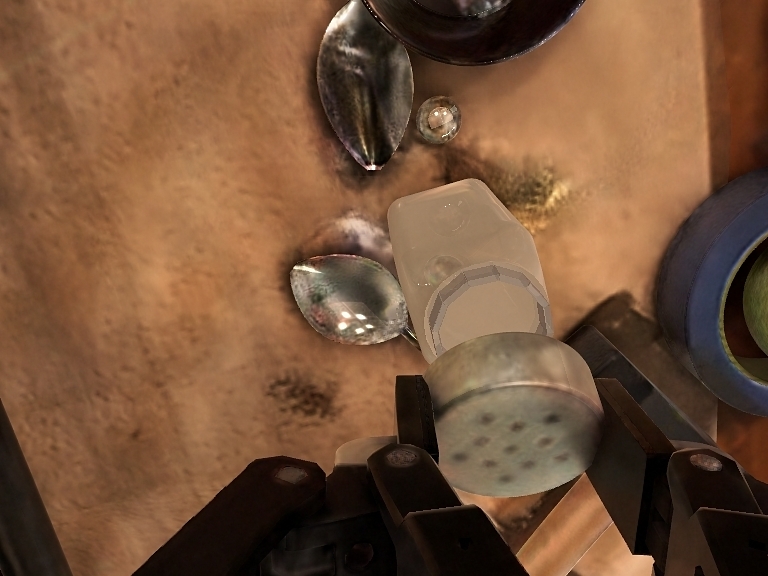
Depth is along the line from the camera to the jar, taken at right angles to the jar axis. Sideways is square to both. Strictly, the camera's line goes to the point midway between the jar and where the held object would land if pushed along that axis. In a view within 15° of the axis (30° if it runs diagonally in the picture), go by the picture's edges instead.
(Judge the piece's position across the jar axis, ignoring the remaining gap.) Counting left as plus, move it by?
-4.4 mm
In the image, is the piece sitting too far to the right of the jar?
No
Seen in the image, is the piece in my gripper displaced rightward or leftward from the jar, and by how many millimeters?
Leftward, 4.4 mm
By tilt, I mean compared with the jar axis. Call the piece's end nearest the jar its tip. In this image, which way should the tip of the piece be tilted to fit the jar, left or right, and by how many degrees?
Left, 10.2 degrees
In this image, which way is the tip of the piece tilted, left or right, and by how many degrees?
Right, 10.2 degrees
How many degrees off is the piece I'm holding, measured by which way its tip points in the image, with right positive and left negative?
10.2°
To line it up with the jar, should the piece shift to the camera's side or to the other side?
the other side
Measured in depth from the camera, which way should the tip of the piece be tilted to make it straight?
Away from the camera
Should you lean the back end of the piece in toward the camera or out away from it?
toward
